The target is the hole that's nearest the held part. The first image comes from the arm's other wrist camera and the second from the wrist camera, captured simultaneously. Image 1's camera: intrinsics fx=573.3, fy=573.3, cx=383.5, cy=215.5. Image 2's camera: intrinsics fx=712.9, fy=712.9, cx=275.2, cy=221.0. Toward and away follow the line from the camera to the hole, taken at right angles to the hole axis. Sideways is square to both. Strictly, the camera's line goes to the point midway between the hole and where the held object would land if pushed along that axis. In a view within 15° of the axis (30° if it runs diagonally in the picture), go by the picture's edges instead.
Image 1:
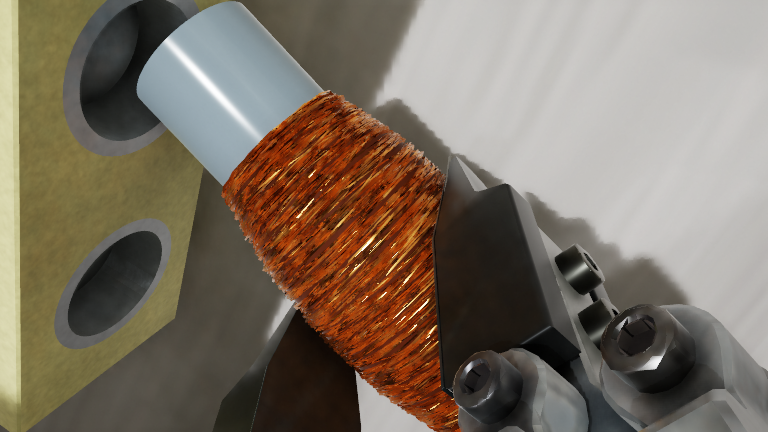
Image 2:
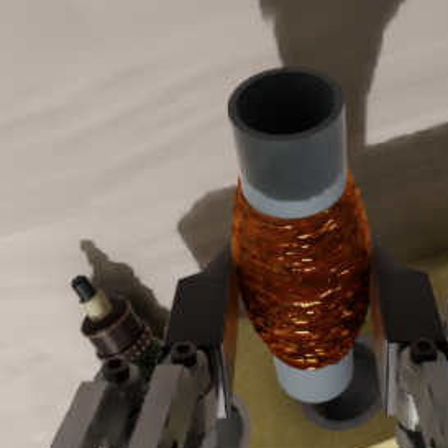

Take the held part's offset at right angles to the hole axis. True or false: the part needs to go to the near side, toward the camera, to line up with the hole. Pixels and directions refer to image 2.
True
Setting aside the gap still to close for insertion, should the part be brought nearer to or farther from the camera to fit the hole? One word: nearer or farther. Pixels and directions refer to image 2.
nearer
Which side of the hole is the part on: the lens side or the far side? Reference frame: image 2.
the far side
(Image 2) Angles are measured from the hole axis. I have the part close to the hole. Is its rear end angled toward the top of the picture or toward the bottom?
Top
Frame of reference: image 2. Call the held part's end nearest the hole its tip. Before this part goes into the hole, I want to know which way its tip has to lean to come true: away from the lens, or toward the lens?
Toward the lens
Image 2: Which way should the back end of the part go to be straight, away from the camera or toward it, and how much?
Away from the camera, 10 degrees.
